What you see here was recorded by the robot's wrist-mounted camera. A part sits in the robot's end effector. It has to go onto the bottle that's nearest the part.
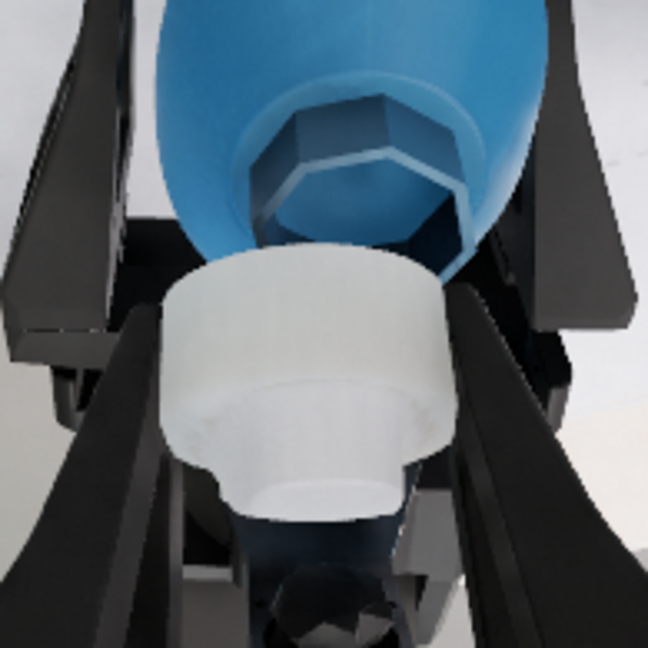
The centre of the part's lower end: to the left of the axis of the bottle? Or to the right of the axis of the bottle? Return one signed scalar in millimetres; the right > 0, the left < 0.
-7.5
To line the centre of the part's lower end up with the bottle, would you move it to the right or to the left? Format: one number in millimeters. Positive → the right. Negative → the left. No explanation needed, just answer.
7.5
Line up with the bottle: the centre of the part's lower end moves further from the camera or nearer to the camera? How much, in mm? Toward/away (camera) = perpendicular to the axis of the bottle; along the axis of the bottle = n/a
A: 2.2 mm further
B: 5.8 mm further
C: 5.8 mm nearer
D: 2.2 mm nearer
D
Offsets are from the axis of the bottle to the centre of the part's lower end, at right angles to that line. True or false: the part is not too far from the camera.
False
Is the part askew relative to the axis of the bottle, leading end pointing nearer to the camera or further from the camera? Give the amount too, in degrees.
20° nearer
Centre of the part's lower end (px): (303, 311)
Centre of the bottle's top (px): (363, 238)
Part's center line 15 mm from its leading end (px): (310, 442)
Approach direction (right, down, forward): [0.00, -0.62, 0.79]
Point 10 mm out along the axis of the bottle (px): (371, 299)
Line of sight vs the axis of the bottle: 42°
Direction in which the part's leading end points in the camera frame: [-0.02, -0.85, 0.52]
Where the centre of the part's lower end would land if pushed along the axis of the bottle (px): (300, 257)
